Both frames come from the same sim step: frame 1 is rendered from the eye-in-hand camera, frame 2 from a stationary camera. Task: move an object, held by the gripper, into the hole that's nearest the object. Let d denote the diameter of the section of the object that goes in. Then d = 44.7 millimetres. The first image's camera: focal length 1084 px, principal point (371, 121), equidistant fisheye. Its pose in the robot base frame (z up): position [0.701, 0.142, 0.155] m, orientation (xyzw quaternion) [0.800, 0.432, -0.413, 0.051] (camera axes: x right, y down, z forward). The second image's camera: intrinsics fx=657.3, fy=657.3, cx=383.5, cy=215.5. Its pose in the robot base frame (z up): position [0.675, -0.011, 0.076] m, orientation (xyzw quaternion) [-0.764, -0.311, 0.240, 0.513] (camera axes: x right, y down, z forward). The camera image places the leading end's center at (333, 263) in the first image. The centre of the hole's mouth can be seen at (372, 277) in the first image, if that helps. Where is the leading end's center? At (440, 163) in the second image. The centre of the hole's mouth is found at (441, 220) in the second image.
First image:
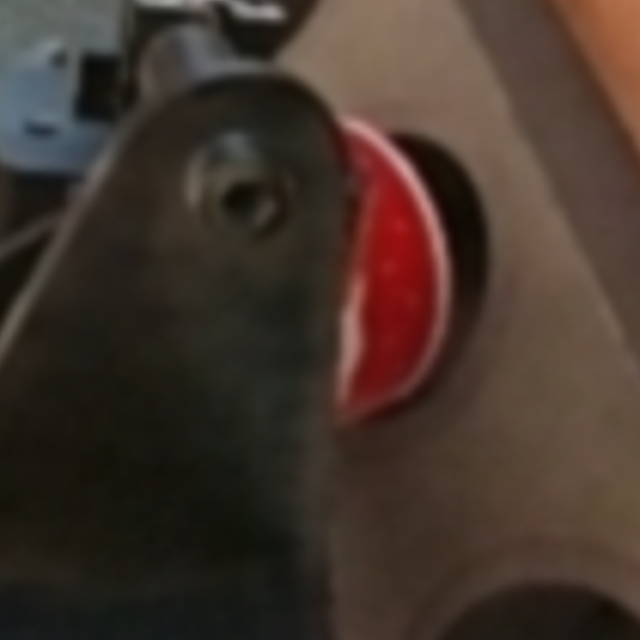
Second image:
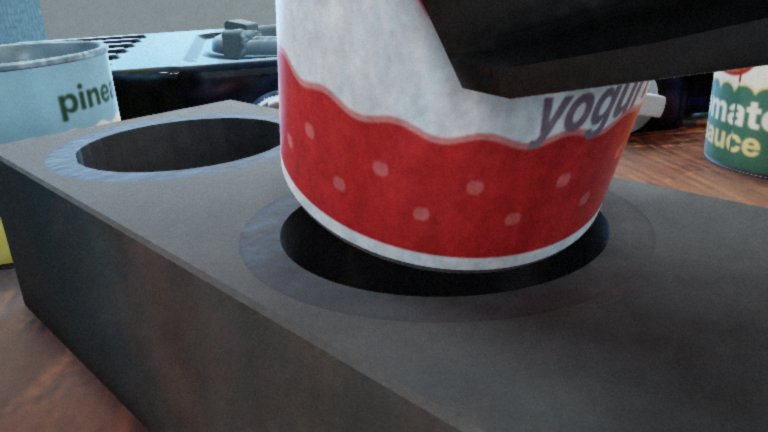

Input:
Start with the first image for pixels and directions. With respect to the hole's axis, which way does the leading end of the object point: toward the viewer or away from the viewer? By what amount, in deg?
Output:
away, 8°
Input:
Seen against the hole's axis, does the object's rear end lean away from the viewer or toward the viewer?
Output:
toward
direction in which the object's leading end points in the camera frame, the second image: [-0.08, 0.75, 0.65]
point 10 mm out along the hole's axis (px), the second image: (439, 153)
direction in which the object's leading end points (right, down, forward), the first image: [0.65, -0.07, 0.75]
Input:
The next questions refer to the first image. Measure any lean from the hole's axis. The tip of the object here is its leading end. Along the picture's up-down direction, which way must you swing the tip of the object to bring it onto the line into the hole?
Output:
Downward
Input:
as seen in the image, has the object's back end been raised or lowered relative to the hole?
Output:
it's been lowered.
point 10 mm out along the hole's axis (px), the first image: (324, 265)
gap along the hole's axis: 8.4 mm
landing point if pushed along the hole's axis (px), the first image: (373, 274)
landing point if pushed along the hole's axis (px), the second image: (441, 219)
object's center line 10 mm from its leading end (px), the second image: (451, 100)
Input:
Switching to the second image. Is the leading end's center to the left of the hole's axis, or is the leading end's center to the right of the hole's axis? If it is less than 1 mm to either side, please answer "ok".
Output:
ok
